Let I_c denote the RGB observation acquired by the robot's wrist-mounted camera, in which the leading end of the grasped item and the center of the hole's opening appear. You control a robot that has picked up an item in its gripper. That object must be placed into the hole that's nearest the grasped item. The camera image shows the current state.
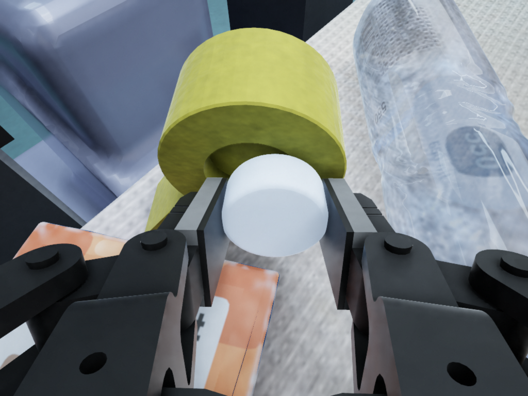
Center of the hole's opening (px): (252, 175)
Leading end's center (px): (274, 192)
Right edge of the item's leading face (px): (322, 195)
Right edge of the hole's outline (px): (300, 178)
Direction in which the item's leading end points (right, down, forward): [0.03, -0.67, 0.74]
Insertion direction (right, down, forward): [0.05, -0.85, 0.52]
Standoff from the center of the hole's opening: 6 mm
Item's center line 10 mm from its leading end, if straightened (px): (273, 219)
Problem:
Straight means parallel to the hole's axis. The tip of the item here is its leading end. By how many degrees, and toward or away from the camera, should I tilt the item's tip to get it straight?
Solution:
17 degrees, toward the camera.
